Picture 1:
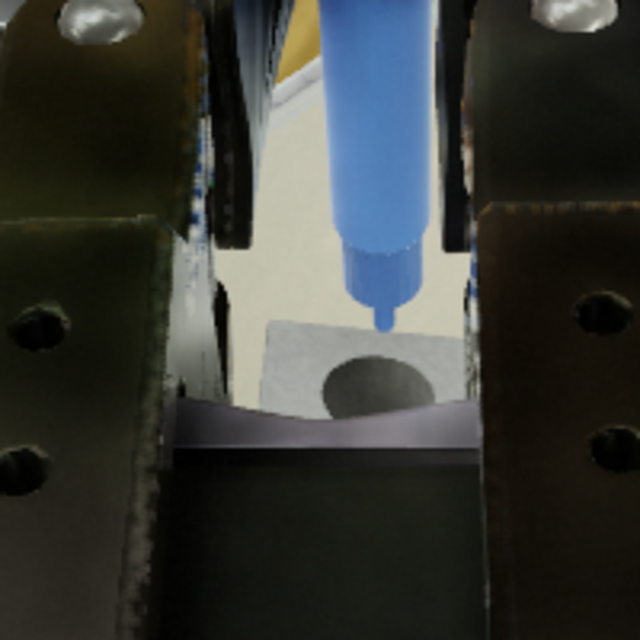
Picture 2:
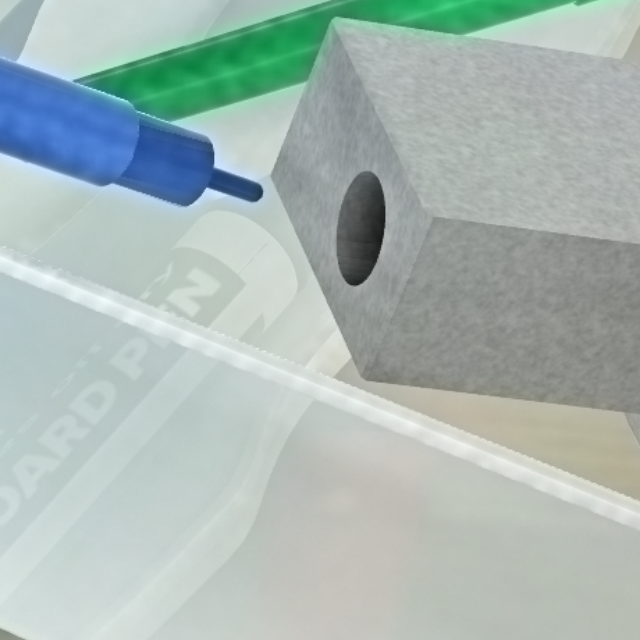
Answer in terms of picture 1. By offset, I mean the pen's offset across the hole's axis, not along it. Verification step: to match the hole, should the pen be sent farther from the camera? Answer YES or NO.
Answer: YES

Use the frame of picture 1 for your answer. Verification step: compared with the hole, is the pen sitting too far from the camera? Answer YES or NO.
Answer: NO

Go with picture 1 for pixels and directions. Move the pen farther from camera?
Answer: Yes

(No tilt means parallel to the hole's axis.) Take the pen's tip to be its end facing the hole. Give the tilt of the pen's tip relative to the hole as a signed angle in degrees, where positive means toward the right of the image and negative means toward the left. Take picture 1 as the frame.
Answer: +4.9°

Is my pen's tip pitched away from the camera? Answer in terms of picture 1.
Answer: Yes.
